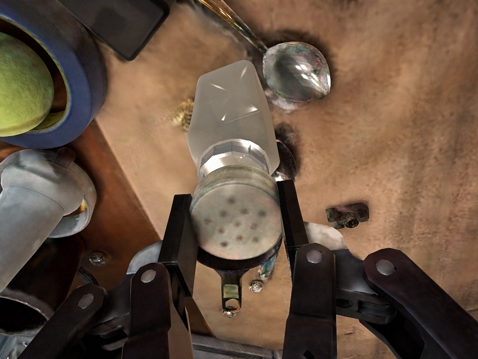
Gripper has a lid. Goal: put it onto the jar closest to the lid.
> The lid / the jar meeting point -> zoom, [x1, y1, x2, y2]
[150, 130, 310, 290]
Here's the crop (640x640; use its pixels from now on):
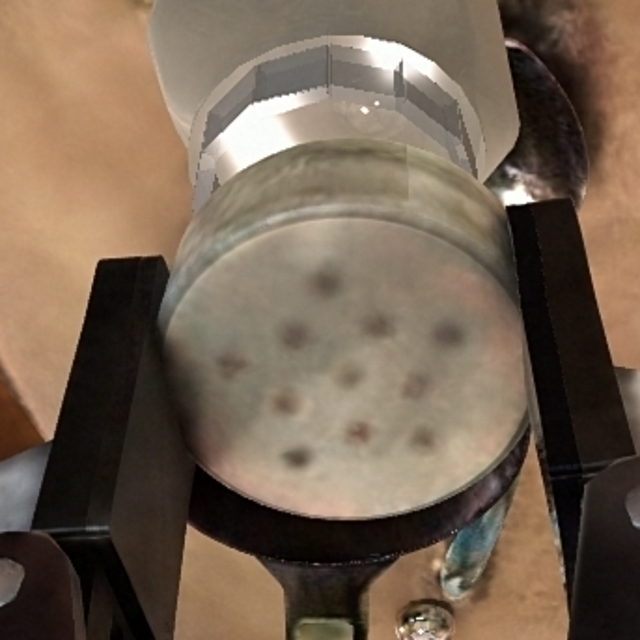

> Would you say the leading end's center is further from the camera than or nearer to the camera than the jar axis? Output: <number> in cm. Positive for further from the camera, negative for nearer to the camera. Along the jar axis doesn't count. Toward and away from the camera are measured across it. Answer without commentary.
0.07

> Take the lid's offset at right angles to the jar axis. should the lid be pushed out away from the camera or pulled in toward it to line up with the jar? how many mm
pulled in toward the camera, 0.7 mm

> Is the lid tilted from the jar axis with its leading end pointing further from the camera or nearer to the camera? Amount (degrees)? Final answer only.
9° further

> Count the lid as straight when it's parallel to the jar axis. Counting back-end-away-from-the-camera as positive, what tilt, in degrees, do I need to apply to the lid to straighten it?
9 degrees

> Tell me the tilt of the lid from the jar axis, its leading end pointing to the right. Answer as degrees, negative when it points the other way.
2

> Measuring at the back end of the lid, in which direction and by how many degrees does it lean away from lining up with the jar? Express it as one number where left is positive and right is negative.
+2°

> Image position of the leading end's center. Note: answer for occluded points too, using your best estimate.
[352, 292]

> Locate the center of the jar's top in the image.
[335, 206]

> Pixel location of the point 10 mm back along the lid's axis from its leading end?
[349, 345]

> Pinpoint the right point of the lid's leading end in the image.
[532, 296]

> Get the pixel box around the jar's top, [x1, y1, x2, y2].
[191, 86, 477, 310]

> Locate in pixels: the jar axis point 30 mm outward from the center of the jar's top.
[334, 387]

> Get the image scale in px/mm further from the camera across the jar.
6.4

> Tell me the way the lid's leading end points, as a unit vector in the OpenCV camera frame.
[0.03, -0.50, 0.87]

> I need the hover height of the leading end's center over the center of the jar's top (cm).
1.48

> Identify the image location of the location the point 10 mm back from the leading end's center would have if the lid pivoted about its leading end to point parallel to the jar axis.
[352, 356]

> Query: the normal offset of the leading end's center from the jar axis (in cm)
0.21
